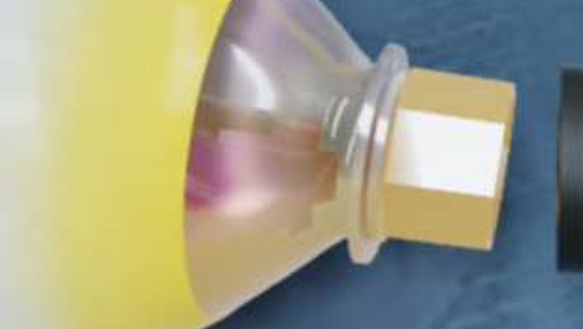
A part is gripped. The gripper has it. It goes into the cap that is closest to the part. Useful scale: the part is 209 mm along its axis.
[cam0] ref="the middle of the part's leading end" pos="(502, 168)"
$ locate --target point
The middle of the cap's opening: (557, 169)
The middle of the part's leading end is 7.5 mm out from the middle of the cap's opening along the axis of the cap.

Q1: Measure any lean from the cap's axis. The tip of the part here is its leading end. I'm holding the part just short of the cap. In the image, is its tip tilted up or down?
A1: Down
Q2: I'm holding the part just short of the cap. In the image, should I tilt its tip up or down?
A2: Up
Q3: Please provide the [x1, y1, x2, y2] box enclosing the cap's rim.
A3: [556, 77, 559, 261]
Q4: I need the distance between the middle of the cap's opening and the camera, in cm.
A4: 14.4 cm
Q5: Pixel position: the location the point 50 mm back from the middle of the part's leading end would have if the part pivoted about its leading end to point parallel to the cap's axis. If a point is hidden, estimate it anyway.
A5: (108, 164)
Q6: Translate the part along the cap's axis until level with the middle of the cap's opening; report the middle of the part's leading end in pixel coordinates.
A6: (557, 168)
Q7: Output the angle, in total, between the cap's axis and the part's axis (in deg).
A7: 7 degrees
